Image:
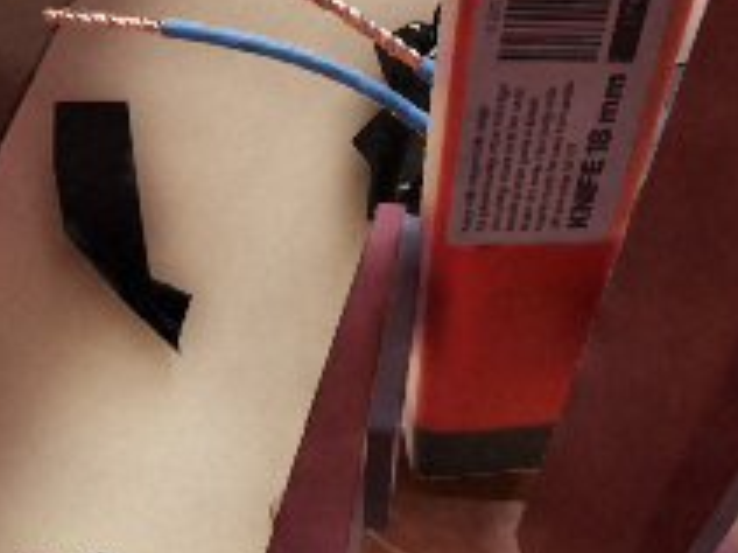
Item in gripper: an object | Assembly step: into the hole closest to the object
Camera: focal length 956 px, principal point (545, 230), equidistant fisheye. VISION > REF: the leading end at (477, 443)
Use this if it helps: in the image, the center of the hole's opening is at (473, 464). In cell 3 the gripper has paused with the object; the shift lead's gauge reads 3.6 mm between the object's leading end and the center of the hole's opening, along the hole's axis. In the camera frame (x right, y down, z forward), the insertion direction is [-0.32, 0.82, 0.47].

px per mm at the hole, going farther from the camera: 3.9
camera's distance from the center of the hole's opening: 16.6 cm
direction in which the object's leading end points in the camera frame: [-0.16, 0.72, 0.67]
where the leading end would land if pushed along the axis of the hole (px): (471, 457)

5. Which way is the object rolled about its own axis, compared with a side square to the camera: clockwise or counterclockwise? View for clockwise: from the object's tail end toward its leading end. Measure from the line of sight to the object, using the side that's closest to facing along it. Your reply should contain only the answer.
counterclockwise

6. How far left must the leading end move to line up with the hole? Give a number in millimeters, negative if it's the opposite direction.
-1

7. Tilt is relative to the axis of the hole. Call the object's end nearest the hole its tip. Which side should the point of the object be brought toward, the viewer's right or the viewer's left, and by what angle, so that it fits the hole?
The viewer's left, 6°
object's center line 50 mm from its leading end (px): (519, 232)

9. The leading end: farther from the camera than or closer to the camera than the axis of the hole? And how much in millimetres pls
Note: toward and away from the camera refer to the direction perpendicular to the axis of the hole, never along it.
farther, 2 mm
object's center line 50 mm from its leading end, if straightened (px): (576, 197)
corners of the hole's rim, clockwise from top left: (394, 425), (532, 437), (553, 503), (406, 495)

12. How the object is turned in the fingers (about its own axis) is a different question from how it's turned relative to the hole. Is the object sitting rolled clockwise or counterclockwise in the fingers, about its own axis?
counterclockwise

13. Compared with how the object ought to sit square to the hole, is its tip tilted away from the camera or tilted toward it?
Away from the camera

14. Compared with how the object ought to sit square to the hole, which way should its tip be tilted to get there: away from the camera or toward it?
Toward it

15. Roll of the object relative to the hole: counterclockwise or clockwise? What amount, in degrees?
counterclockwise, 2°
